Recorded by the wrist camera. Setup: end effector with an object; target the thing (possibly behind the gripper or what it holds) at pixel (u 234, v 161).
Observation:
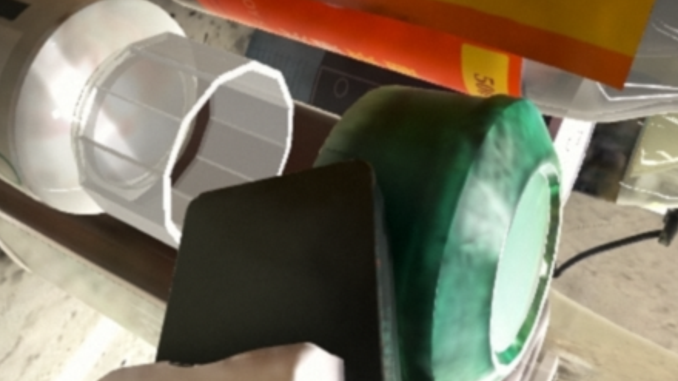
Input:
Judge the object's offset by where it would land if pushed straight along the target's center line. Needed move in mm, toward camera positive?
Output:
-6 mm
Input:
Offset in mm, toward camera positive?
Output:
6 mm
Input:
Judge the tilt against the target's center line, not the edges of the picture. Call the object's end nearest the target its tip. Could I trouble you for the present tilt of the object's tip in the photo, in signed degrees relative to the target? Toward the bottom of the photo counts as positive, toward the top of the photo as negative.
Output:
+8.3°
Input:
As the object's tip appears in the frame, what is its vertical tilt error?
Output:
Tip tilted down
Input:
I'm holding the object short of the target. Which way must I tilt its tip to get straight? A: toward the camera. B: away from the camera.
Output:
A
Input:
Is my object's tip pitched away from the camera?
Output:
Yes.
